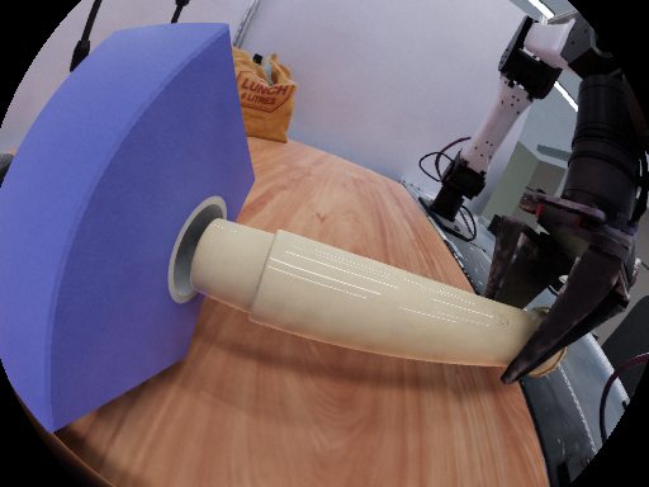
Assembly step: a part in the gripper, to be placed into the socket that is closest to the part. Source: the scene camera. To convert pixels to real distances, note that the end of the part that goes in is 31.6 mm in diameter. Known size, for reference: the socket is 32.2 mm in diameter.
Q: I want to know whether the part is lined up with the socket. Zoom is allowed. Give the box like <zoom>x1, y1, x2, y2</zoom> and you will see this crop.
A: <zoom>70, 50, 470, 450</zoom>
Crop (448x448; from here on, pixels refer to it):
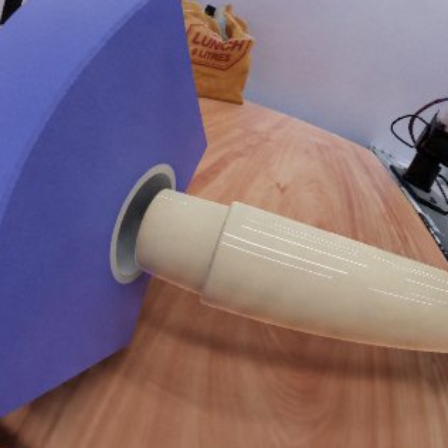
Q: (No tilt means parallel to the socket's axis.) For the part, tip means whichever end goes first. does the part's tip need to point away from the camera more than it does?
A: yes
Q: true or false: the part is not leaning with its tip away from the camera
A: true
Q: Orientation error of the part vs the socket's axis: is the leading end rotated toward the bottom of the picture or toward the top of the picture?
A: down
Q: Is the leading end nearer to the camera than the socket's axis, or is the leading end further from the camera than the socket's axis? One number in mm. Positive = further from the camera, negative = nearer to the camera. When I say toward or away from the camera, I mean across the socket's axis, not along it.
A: 0.4
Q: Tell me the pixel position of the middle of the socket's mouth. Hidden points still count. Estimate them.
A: (146, 225)
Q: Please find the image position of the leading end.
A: (151, 228)
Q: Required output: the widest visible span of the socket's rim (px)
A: 109 px
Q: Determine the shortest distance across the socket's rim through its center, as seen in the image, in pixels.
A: 42 px
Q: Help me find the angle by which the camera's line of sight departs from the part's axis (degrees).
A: 74°
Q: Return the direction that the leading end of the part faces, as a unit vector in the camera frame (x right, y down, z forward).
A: [-0.93, -0.32, -0.18]
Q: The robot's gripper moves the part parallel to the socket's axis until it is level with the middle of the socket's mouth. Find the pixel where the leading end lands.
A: (146, 226)
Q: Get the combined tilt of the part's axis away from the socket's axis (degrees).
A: 6°
